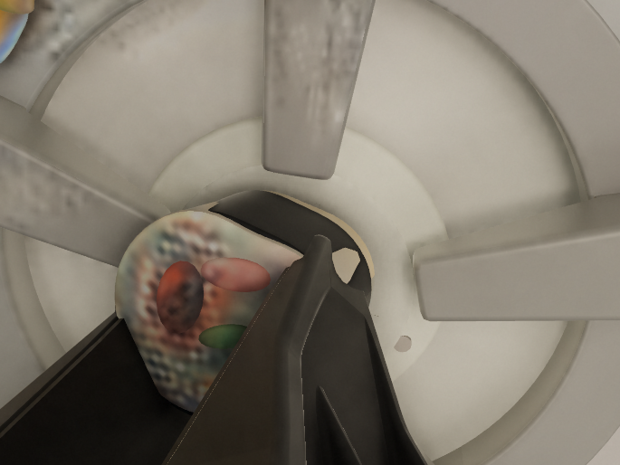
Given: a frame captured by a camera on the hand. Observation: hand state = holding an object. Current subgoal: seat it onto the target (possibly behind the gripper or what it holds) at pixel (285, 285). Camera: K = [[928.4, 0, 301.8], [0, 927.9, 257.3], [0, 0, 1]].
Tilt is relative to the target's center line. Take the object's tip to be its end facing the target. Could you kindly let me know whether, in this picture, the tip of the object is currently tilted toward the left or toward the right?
The tip is tilted toward the right.

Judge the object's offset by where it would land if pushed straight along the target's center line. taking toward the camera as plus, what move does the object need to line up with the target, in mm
-2 mm

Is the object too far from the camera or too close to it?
Too close to the camera, by 2 mm.
